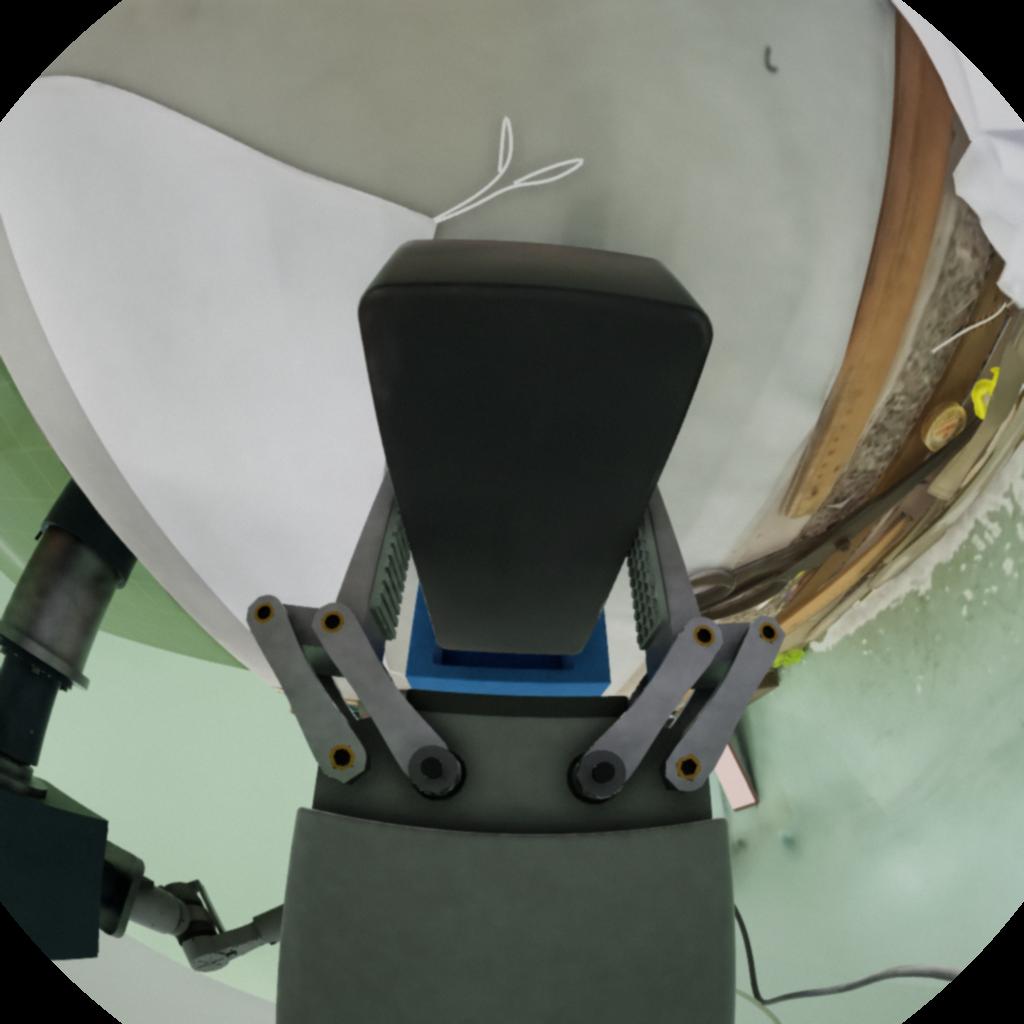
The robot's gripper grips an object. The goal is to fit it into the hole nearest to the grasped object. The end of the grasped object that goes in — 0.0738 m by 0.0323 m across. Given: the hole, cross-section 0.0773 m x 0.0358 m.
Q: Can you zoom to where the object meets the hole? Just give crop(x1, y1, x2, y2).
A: crop(210, 180, 840, 810)
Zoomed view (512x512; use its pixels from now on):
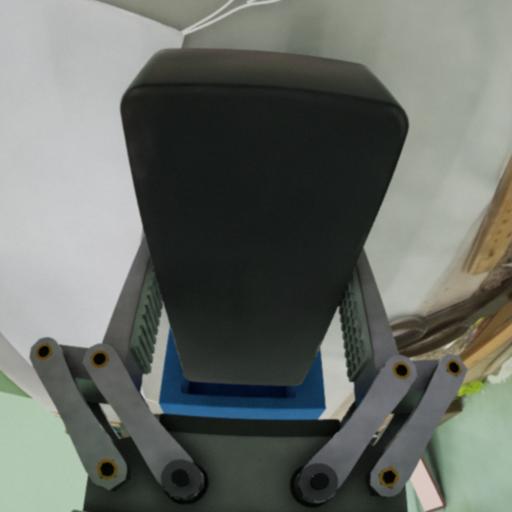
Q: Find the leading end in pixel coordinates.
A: [244, 362]
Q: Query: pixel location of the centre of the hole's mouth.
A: [239, 372]
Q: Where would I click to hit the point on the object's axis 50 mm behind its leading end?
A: [247, 324]
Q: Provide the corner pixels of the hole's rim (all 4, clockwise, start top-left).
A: [185, 346], [293, 351], [296, 397], [180, 393]
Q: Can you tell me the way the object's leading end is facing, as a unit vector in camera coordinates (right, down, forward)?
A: [-0.04, 0.62, 0.78]
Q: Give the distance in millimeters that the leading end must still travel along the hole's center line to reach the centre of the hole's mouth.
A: 16.7 mm
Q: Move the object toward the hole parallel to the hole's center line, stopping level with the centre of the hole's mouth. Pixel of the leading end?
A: [243, 373]
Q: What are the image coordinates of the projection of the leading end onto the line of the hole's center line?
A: [240, 362]
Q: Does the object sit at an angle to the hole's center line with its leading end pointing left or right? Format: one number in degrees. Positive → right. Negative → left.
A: 0
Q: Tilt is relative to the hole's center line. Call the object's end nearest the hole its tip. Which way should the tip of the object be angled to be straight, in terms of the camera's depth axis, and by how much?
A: Toward the camera, 2°
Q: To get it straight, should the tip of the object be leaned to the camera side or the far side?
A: Lean it 2° to the camera side.
